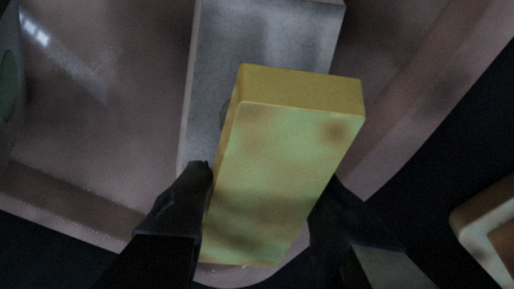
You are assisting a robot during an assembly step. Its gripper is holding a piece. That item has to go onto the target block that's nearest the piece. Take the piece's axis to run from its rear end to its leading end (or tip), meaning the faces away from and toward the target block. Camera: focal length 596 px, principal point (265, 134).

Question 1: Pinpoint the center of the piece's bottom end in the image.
(262, 169)

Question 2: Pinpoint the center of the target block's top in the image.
(254, 122)

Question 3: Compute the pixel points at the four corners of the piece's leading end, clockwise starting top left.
(240, 61), (362, 78), (276, 238), (194, 231)

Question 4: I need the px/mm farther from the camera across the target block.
3.1

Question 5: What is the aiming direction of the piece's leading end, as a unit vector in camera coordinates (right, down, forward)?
[0.00, -0.82, 0.57]

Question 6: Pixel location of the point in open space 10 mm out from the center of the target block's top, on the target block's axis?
(258, 144)

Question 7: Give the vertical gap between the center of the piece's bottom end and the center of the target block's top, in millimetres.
18 mm

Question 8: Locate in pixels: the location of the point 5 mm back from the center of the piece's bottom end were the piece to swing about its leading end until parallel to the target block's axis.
(265, 182)

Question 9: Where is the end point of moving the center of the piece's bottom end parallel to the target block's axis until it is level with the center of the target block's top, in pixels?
(255, 128)

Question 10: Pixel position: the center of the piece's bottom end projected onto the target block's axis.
(262, 163)

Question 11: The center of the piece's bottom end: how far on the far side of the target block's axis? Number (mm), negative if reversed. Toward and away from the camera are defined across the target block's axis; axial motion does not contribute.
2

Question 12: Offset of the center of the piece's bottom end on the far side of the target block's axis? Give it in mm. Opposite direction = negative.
2

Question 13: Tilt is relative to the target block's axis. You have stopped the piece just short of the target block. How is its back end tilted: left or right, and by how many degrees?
Left, 9°

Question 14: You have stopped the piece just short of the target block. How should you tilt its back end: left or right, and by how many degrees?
Right, 9°

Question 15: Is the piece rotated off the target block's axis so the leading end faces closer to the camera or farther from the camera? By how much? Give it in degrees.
Closer, 19°

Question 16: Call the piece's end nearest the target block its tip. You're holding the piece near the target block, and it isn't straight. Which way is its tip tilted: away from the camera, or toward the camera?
toward
